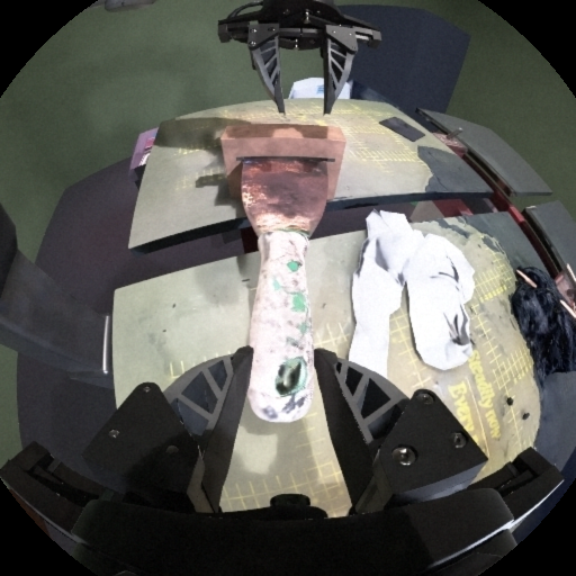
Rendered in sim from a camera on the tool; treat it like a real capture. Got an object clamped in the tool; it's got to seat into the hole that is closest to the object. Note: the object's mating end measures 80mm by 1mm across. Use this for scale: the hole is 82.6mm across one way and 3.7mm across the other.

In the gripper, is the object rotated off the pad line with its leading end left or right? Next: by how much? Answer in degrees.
0°
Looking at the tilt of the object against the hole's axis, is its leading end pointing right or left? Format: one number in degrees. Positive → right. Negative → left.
1
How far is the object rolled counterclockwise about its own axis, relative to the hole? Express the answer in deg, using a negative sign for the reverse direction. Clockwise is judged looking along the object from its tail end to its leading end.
-1
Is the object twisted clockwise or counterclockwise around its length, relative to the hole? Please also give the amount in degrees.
1° clockwise
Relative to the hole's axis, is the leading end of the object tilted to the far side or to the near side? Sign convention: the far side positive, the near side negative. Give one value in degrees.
1
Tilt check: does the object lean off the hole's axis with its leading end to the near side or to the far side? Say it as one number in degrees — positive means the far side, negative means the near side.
1
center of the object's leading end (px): [285, 159]
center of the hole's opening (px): [285, 157]
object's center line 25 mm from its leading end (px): [285, 172]
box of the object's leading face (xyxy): [244, 158, 326, 162]
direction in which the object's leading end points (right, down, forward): [0.00, -0.87, 0.49]
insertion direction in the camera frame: [-0.02, -0.88, 0.47]
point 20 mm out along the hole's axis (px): [286, 168]
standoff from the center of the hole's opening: 2.7 mm
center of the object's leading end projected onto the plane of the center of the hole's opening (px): [285, 158]
